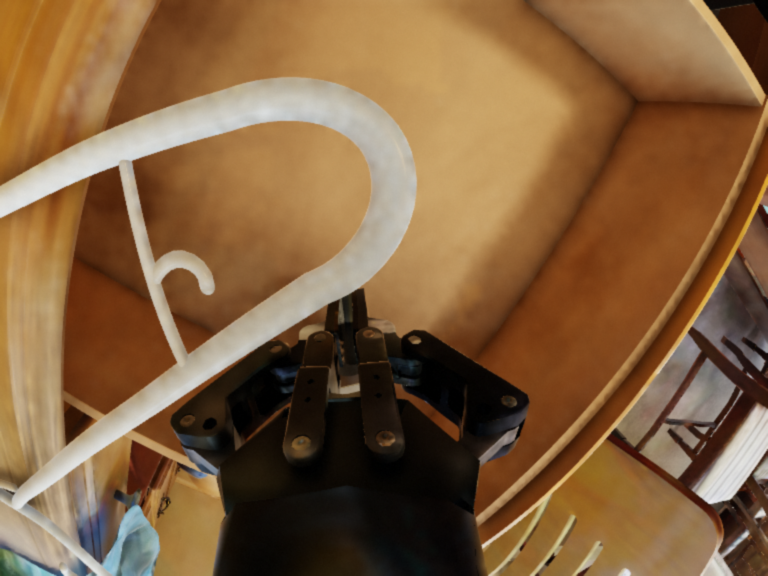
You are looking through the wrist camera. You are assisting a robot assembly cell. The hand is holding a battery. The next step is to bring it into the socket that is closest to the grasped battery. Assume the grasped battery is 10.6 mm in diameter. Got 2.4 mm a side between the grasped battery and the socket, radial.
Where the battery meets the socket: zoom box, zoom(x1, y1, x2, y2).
zoom(290, 300, 410, 420)
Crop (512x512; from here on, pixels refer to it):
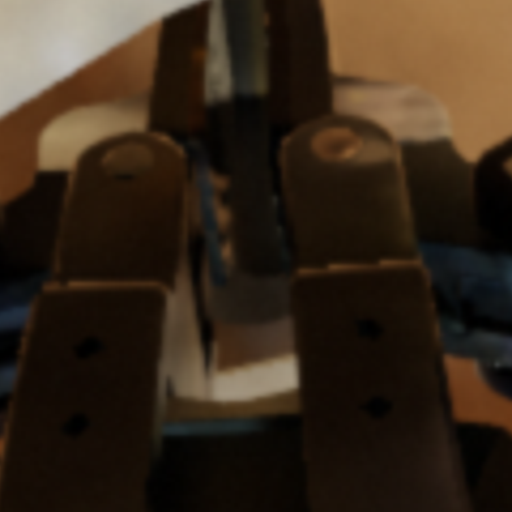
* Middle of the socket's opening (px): (252, 292)
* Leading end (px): (270, 263)
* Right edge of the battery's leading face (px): (309, 260)
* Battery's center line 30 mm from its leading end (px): (252, 53)
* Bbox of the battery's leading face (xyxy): [231, 246, 309, 282]
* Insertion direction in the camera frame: [0.03, 0.92, 0.38]
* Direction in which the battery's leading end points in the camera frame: [0.05, 0.96, 0.29]
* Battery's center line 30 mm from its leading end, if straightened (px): (253, 62)
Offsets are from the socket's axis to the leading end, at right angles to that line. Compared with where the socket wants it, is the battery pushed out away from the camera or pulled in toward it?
Pushed out
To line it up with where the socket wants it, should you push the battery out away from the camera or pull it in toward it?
Pull in
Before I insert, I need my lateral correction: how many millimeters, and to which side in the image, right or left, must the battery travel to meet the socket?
2.7 mm, left
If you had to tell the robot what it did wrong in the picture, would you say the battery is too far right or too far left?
I'd say it's too far right.
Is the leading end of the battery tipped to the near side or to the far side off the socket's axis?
Near side
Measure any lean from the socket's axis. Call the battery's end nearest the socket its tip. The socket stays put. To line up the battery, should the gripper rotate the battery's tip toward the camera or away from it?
Rotate the tip 5° away from the camera.
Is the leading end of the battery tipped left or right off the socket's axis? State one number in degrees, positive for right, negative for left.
0
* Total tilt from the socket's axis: 5 deg
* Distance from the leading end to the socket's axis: 3.4 mm
